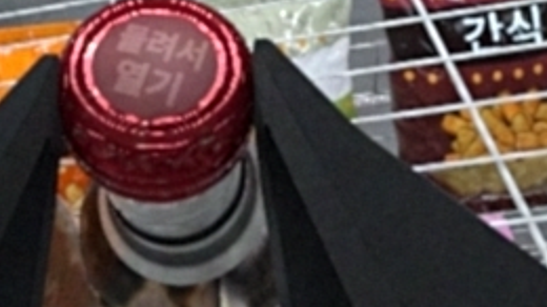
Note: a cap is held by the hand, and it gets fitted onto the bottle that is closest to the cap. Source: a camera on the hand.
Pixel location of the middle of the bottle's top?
(163, 138)
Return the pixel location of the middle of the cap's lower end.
(157, 111)
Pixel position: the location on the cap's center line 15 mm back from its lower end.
(154, 64)
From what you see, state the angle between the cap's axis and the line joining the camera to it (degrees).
33.1°
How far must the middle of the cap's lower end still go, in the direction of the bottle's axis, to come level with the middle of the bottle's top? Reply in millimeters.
21.5 mm
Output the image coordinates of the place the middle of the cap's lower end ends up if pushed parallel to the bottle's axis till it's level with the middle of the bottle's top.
(175, 159)
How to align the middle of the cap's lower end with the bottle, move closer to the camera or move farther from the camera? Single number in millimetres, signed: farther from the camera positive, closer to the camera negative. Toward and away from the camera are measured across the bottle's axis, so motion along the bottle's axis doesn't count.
+5.6
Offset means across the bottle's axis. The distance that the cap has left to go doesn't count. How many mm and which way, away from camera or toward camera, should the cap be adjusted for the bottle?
5.6 mm away from the camera.
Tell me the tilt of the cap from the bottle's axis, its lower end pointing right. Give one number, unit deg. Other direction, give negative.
-9.5
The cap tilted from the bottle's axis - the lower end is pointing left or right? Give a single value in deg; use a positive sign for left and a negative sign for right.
+9.5
